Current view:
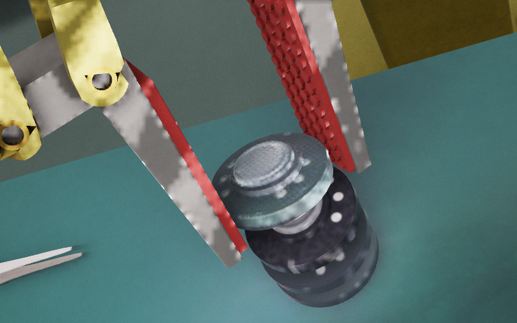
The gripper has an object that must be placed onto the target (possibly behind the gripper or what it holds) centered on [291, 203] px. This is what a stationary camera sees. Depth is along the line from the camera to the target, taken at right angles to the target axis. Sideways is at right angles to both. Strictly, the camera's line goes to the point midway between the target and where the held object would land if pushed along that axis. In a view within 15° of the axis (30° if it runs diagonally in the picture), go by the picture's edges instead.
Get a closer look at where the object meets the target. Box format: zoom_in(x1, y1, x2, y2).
zoom_in(160, 90, 360, 290)
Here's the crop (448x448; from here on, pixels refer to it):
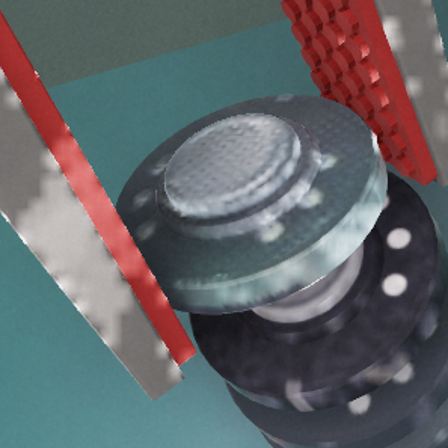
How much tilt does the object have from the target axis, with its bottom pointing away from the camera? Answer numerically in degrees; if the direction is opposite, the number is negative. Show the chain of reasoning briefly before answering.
Bottom at [253, 212]
10 mm back along its center line: [227, 155]
If it were straight, that would be at [220, 171]
The difference has a component of 10.7 px away from the camera
At about 5.84 px/mm, that's 10.7 / 5.84 = 1.8 mm
Its upper end leans asin(1.8 / 10) = 10° that way, so its bottom points toward the camera
Answer: -10
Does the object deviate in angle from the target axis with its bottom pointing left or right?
Left
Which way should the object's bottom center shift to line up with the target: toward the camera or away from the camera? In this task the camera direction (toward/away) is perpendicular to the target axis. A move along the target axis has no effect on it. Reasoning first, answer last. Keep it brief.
Bottom at [253, 212], target at [294, 254]
Gap along the axis ≈ 7.0 mm
Pushed straight on, it lands at [275, 238]
Its miss has a component of 24.2 px away from the camera
Scale that way ≈ 5.9 px/mm
Offset = 24.2 / 5.9 = 4.1 mm
Answer: Toward
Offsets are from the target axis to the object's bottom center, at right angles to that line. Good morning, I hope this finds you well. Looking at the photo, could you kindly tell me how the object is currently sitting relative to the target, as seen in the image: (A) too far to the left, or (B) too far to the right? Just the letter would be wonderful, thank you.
A
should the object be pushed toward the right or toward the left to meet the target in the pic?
toward the right
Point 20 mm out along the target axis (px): [230, 174]
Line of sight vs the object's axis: 52 deg
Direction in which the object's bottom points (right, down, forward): [0.35, 0.74, 0.57]
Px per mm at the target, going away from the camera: 6.0
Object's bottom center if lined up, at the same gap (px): [273, 227]
